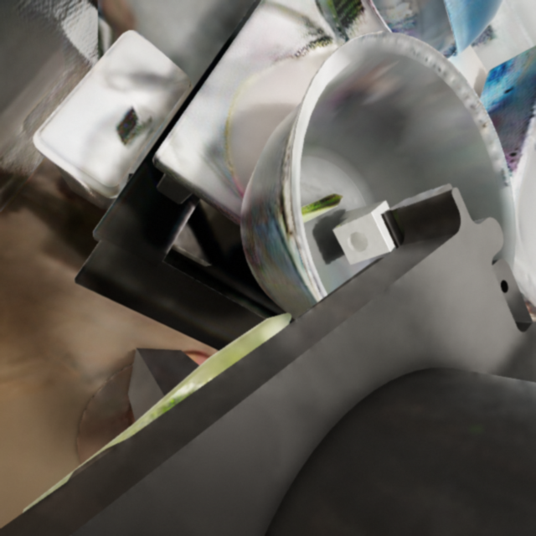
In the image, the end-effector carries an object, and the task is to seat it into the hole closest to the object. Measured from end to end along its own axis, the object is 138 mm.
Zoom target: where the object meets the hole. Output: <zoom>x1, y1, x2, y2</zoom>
<zoom>210, 210, 390, 390</zoom>
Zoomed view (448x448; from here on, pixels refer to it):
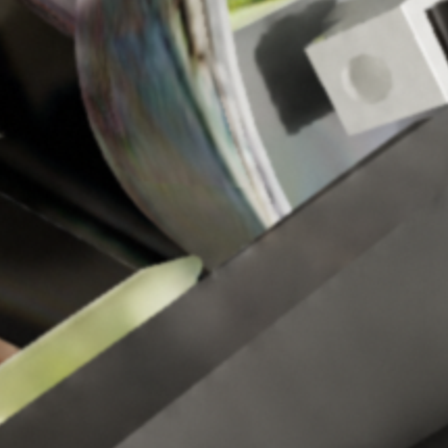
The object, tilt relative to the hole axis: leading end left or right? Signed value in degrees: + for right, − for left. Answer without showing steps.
3.7
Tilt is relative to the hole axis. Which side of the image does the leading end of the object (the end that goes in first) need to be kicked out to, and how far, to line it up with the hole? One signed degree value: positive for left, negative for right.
3.7°
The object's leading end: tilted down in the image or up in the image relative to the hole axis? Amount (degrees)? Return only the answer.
1.4° up
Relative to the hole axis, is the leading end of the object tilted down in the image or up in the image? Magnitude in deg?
1.4° up
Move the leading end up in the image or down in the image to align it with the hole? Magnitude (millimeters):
4 mm up
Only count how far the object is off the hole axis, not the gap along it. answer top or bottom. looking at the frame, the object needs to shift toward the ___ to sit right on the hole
top
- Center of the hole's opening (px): [366, 79]
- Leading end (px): [195, 262]
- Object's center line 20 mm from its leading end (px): [144, 307]
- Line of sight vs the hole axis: 28.2°
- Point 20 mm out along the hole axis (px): [345, 100]
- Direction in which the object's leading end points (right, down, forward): [0.62, -0.40, 0.68]
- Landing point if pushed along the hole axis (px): [369, 91]
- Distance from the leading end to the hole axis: 4 mm
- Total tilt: 3.9°
